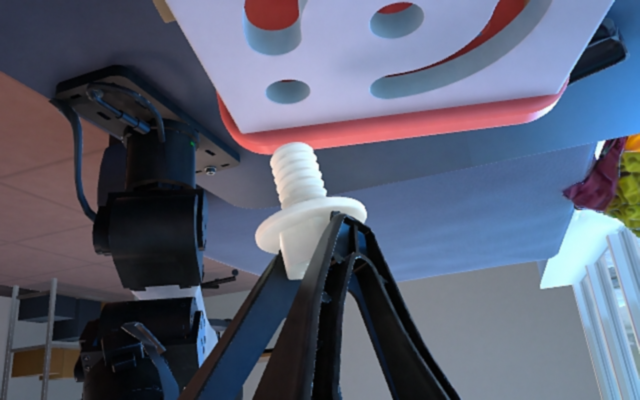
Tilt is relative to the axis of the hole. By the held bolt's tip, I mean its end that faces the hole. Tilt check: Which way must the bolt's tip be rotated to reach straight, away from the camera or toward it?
The tip must be rotated 5° toward the camera.

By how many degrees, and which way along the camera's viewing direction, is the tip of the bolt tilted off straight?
5° away from the camera

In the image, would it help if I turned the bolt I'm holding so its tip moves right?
Yes

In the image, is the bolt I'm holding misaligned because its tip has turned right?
No

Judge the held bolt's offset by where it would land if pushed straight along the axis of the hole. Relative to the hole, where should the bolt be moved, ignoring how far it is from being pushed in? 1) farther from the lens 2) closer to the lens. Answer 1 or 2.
1

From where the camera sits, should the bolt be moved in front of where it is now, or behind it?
behind

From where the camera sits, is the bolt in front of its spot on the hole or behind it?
in front
